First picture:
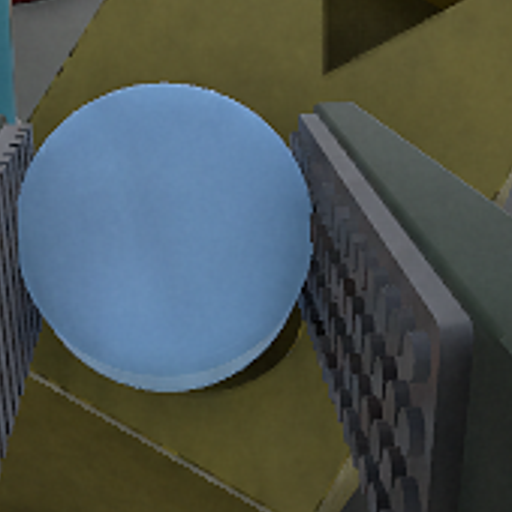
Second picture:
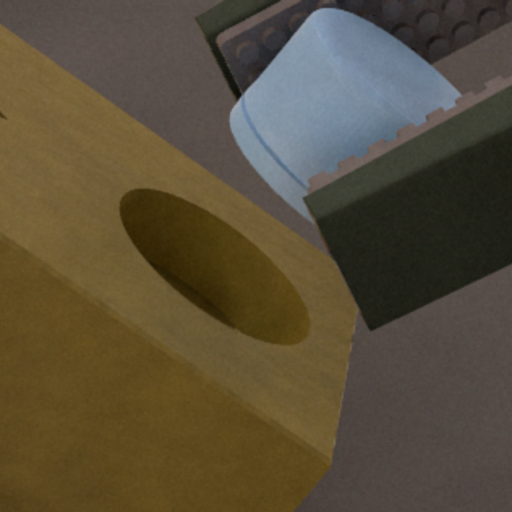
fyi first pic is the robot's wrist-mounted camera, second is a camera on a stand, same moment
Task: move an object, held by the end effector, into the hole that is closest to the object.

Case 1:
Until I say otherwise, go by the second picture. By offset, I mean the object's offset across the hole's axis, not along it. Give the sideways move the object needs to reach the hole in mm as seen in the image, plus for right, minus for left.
-5 mm

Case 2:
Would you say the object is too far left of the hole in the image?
No

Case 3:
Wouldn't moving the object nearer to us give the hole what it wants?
No

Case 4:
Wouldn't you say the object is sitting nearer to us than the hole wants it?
Yes

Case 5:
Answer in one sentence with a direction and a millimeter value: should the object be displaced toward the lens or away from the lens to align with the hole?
It should be displaced 2 mm away from the lens.
